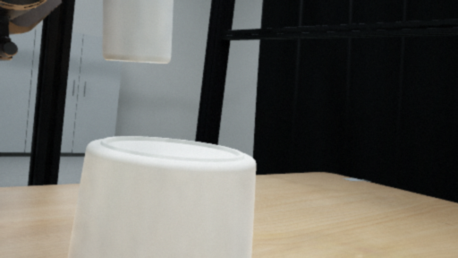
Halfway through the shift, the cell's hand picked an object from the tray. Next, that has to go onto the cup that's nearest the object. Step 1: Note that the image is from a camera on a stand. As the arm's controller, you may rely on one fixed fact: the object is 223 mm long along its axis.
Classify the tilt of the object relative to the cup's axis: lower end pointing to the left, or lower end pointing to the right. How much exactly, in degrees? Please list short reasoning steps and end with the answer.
Lower end at [137, 61]
10 mm back along its center line: [137, 33]
If it were straight, that would be at [139, 34]
The difference has a component of 1.9 px to the left
At about 2.84 px/mm, that's 1.9 / 2.84 = 0.7 mm
Its upper end leans asin(0.7 / 10) = 4° that way, so its lower end points to the right
=> Right, 4 degrees
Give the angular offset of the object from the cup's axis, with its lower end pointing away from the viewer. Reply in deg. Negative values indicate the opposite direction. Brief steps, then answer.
If it were straight, the object would be seen about 93° from end-on
It's seen about 90° from end-on
Its upper end leans 93 - 90 = 3° toward the viewer, so its lower end points away from the viewer
=> 3
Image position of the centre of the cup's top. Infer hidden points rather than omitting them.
[173, 150]
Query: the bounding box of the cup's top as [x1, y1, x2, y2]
[87, 138, 256, 165]
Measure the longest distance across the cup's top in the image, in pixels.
170 px
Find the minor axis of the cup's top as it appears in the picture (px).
22 px
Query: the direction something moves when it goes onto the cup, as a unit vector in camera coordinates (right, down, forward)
[-0.11, 0.99, 0.07]
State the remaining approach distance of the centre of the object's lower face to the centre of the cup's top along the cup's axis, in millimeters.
31.8 mm
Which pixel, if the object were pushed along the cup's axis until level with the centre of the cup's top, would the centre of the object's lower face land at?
[128, 148]
